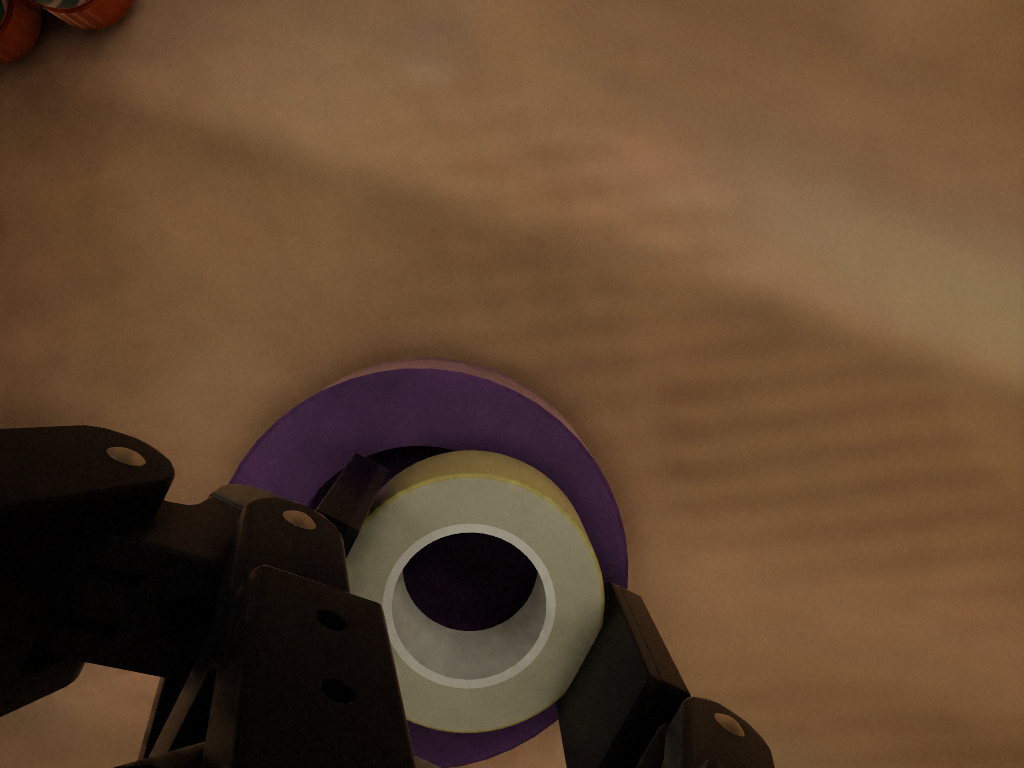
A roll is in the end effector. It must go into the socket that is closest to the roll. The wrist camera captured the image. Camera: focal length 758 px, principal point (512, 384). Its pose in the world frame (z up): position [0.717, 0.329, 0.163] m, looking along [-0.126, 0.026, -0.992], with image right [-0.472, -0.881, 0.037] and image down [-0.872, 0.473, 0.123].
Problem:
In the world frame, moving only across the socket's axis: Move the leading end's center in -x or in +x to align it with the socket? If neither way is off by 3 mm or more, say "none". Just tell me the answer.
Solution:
none
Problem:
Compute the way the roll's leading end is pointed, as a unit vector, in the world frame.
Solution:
[0.01, 0.01, -1.00]
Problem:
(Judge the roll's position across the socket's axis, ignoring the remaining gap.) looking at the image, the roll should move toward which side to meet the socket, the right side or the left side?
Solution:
the left side
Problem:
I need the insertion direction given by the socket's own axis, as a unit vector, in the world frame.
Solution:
[0.00, 0.00, -1.00]
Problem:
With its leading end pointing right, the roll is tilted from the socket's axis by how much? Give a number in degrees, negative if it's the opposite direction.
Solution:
-1
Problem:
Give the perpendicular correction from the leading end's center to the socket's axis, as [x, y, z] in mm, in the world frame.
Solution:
[2.3, 9.6, 0.0]
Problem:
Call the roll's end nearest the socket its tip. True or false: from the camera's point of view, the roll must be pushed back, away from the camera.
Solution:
True
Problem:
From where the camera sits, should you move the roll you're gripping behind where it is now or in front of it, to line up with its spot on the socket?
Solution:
Behind
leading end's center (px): (470, 566)
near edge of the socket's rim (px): (437, 446)
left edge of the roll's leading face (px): (350, 552)
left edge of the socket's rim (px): (285, 560)
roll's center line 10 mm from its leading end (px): (469, 587)
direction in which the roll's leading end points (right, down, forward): [-0.05, -0.13, 0.99]
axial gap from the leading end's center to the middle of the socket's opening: 1.6 mm
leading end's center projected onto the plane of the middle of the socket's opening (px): (470, 563)
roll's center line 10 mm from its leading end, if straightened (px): (469, 587)
